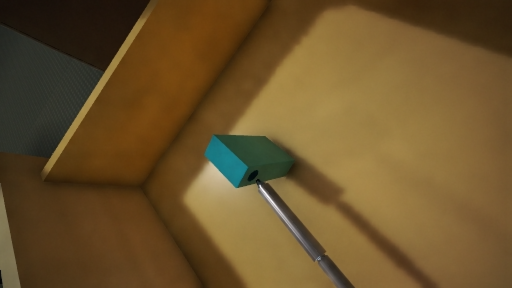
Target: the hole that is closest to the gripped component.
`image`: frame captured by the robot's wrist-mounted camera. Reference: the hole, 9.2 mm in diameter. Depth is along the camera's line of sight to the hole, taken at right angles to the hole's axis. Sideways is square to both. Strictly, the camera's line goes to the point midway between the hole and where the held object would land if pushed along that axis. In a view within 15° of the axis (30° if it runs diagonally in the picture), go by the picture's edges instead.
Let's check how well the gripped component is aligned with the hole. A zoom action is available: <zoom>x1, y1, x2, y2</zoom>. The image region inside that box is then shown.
<zoom>200, 120, 300, 220</zoom>
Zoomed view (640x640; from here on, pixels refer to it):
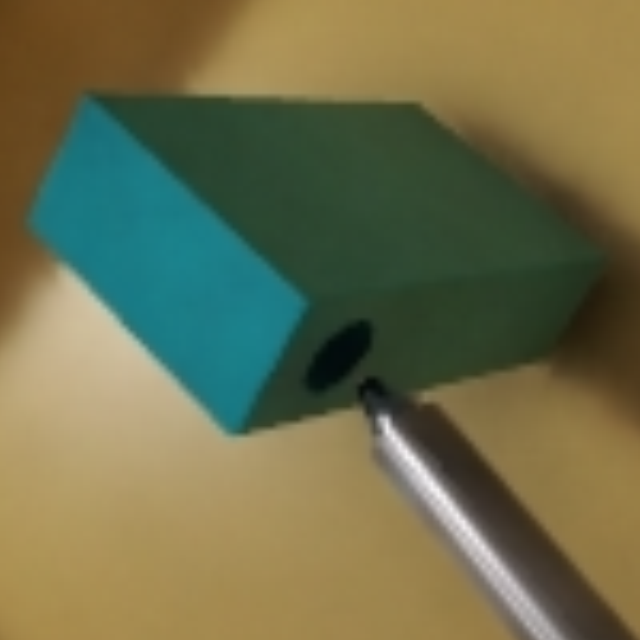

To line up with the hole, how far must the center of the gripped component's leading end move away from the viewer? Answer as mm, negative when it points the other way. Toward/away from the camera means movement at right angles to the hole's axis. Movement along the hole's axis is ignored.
0

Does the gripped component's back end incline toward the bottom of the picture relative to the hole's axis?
Yes

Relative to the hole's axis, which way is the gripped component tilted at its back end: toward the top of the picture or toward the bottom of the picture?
Down
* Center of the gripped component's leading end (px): (363, 380)
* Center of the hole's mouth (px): (339, 357)
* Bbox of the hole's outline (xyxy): [303, 320, 373, 394]
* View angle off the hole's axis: 66 degrees
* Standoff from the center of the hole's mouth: 3 mm
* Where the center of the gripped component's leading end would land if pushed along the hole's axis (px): (340, 358)
